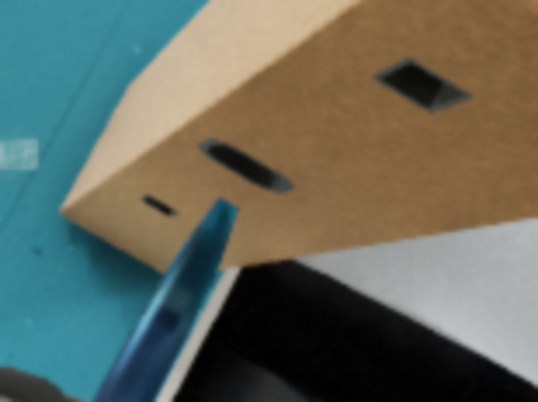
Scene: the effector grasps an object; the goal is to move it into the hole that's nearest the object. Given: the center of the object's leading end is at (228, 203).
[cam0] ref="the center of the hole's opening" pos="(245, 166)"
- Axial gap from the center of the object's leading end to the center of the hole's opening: 7.3 mm
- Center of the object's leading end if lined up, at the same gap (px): (224, 206)
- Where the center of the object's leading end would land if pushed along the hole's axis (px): (250, 162)
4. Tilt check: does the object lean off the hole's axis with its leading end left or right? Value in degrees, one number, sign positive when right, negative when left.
0
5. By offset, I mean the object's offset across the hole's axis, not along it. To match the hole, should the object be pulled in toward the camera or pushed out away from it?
Pushed out
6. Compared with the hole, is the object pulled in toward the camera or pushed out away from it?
Pulled in
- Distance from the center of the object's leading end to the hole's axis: 2.8 mm
